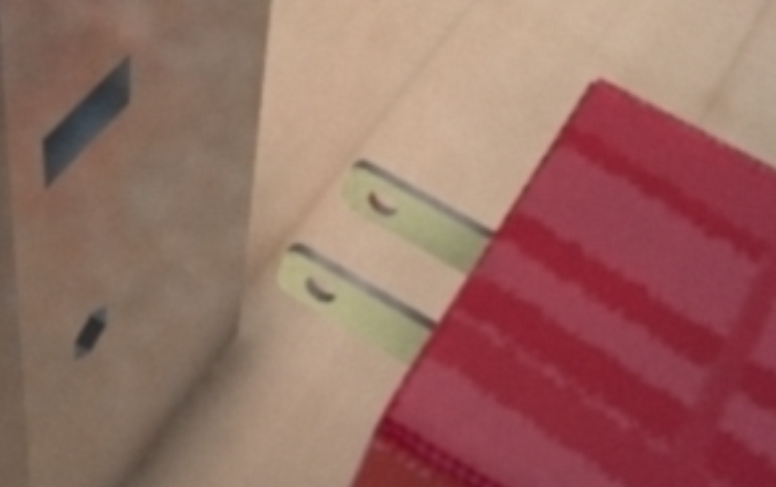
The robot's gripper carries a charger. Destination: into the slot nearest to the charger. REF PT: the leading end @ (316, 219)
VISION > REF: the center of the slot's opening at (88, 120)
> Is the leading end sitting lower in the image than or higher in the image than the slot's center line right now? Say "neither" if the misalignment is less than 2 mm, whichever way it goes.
neither

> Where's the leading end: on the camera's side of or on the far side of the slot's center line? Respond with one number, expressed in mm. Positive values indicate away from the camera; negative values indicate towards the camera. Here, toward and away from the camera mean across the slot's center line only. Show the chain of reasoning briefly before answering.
Leading end at (316, 219), slot at (88, 120)
Gap along the axis ≈ 24.4 mm
Pushed straight in, it lands at (106, 116)
Its miss has a component of 14.6 px away from the camera
Scale that way ≈ 4.06 px/mm
Offset = 14.6 / 4.06 = 3.6 mm
Answer: 3.6

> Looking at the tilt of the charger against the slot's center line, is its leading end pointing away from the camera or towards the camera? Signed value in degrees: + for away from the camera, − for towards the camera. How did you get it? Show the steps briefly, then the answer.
If it were straight, the charger would be seen about 75° from end-on
It's seen about 80° from end-on
Its tail end leans 80 - 75 = 5° away from the camera, so its leading end points towards the camera
Answer: -5

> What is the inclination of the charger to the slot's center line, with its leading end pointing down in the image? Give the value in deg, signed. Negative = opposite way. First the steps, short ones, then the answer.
Leading end at (316, 219)
30 mm back along its center line: (600, 383)
If it were straight, that would be at (611, 362)
The difference has a component of 23.2 px down in the image
At about 11.18 px/mm, that's 23.2 / 11.18 = 2.1 mm
Its tail end leans asin(2.1 / 30) = 4° that way, so its leading end points up in the image
Answer: -4

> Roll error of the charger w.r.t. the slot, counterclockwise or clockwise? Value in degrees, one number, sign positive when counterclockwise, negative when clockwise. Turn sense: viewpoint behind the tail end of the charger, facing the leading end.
0
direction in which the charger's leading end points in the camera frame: [-0.84, -0.47, 0.27]
